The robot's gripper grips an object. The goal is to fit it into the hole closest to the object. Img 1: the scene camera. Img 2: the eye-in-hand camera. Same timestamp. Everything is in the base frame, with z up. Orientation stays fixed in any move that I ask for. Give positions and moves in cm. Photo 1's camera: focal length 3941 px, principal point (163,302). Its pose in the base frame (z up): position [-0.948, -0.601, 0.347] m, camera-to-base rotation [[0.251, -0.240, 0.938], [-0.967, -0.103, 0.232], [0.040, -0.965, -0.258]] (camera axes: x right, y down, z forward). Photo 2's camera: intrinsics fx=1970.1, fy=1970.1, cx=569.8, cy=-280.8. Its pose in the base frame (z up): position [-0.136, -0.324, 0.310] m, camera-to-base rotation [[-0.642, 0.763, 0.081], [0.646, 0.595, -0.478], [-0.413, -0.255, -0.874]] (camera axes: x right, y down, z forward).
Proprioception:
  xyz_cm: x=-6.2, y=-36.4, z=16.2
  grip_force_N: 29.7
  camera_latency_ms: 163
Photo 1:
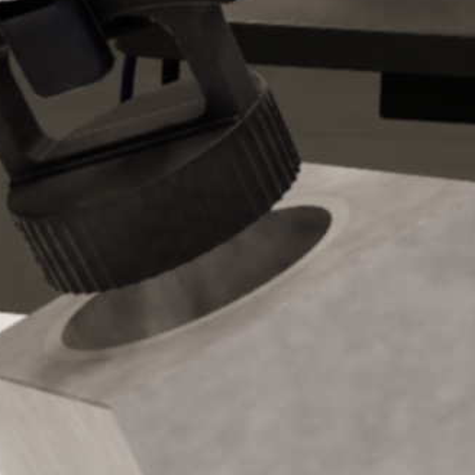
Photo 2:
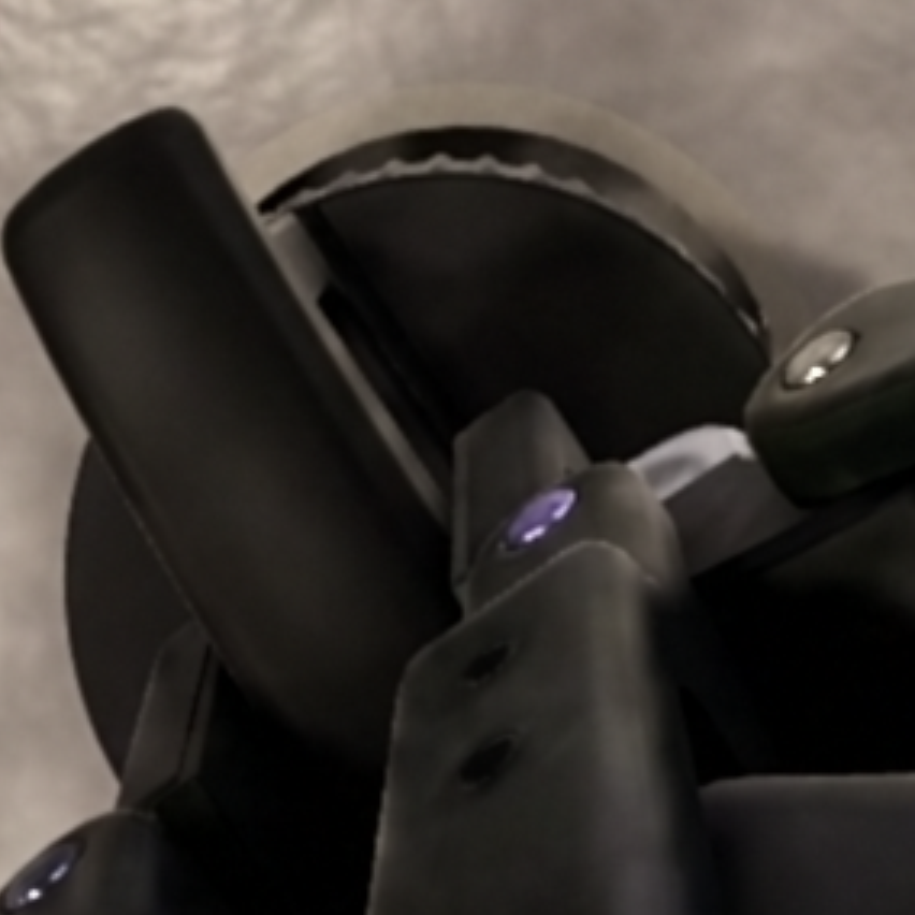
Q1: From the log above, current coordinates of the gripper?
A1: x=-6.2, y=-36.4, z=16.2
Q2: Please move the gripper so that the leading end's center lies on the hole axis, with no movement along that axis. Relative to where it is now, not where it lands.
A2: x=0.0, y=0.1, z=0.0
